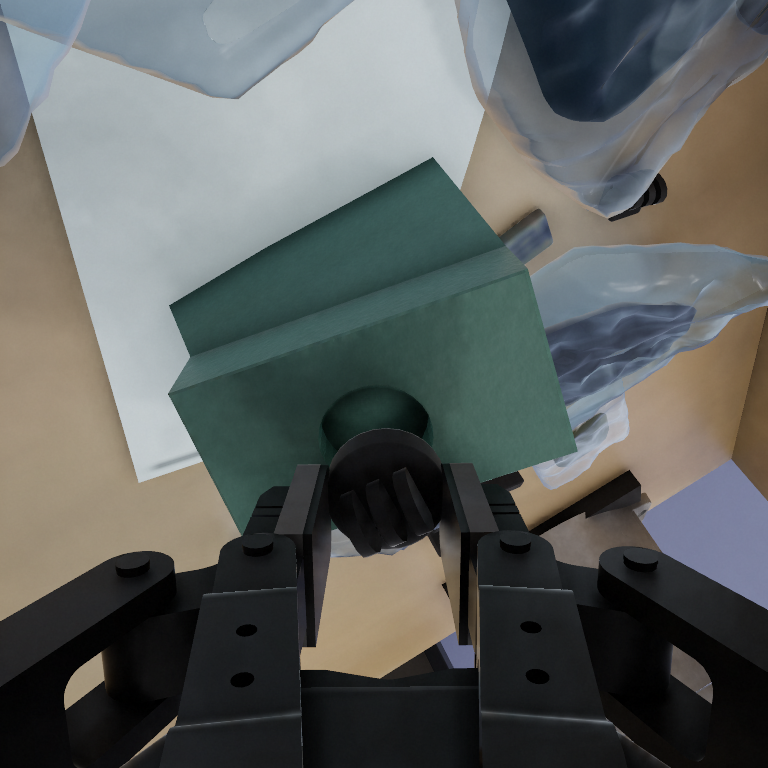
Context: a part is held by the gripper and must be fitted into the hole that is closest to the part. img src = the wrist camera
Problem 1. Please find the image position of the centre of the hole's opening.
(376, 438)
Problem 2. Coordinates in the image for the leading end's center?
(386, 479)
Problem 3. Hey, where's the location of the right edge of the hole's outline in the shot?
(433, 434)
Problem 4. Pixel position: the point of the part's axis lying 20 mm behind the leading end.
(387, 529)
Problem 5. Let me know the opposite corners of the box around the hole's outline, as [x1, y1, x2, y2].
[318, 385, 433, 488]
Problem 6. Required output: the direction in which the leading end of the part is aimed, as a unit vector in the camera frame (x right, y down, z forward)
[-0.01, -0.38, 0.92]
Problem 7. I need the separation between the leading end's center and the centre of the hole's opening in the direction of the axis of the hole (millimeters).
11 mm
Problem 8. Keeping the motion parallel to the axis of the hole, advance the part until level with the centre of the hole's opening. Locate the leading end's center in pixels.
(384, 457)
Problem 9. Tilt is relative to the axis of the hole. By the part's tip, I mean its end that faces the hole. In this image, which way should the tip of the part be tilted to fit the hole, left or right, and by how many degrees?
Left, 2 degrees
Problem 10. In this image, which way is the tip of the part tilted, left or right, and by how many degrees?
Right, 2 degrees
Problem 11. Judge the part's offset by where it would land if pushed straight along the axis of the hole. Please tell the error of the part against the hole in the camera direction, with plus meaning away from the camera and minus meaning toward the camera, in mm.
+5 mm
